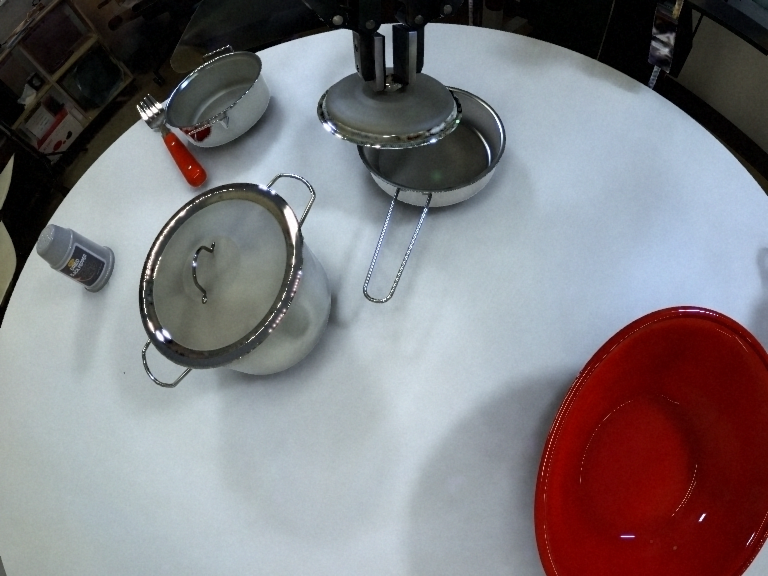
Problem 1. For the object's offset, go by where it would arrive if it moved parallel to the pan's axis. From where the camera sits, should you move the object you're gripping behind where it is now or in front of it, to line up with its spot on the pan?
In front
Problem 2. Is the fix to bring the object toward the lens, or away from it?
Toward the lens, 18 mm.
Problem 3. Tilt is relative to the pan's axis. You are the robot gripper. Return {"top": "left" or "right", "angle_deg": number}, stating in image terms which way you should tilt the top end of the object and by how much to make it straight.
{"top": "left", "angle_deg": 9}
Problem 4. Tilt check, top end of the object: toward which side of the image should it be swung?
Left
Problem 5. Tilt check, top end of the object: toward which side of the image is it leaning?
Right
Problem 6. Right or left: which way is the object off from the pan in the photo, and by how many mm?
Left, 24 mm
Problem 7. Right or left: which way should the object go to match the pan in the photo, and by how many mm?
Right, 24 mm
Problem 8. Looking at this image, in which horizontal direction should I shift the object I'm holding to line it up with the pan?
To the right.
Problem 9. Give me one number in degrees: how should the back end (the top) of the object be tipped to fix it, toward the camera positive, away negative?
+9°
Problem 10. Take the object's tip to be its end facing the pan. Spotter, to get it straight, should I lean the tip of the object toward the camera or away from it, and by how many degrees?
Away from the camera, 9°
